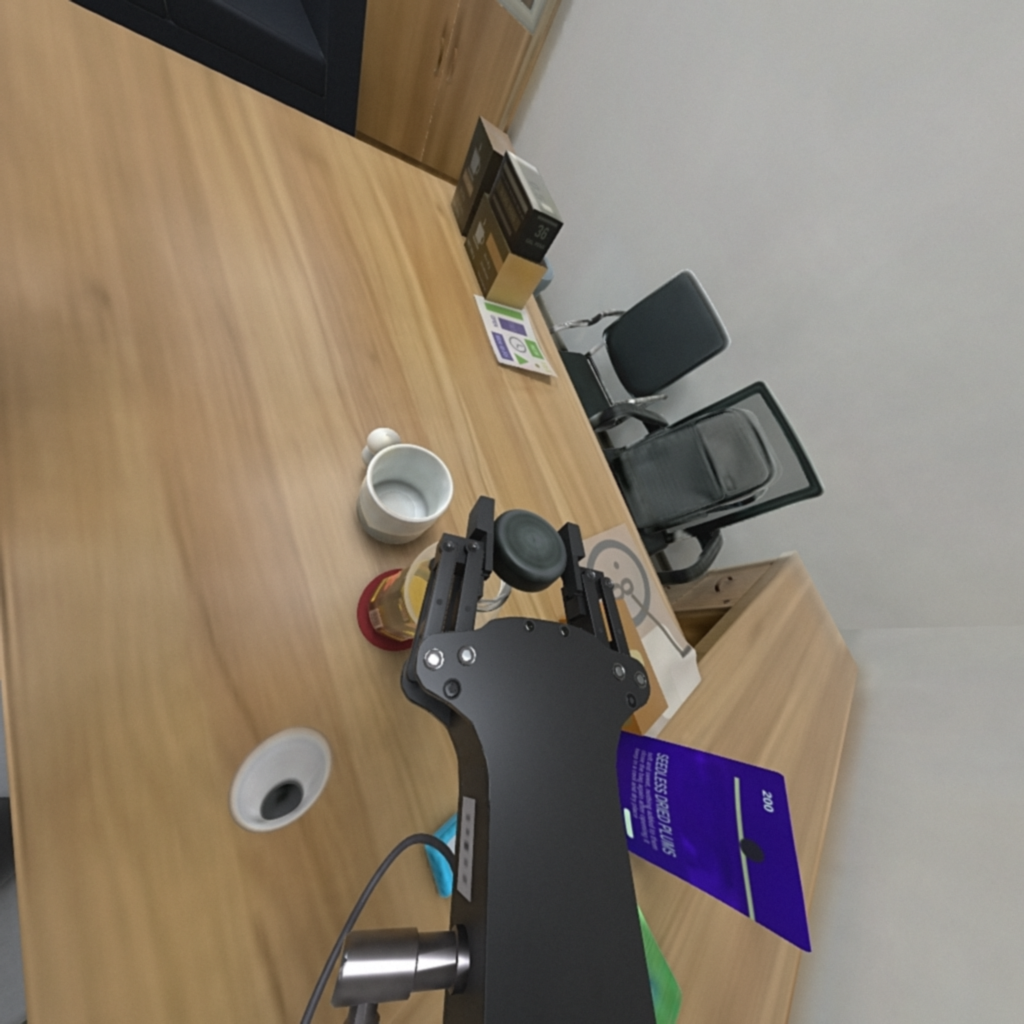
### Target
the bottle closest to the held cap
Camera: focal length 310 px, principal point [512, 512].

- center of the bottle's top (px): [490, 572]
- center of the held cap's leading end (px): [520, 554]
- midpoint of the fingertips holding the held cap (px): [525, 522]
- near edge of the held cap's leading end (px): [488, 565]
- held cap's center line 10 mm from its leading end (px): [531, 543]
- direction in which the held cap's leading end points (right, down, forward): [-0.48, 0.60, 0.64]
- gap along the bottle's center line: 37.2 mm
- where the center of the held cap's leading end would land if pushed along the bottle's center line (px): [487, 568]
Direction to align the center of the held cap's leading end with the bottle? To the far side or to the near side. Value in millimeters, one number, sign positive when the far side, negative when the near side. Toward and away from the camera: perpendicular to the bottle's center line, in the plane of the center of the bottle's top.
0.9
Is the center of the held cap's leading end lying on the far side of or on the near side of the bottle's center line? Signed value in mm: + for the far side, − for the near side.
-0.9
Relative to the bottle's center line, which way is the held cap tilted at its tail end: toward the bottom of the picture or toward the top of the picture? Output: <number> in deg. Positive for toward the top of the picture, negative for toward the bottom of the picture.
17
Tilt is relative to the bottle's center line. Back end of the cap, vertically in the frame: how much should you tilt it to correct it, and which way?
17°, down
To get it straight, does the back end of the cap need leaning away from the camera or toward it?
Toward the camera
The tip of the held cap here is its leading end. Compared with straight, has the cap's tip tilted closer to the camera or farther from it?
Closer to the camera.
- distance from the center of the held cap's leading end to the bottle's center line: 3.0 mm
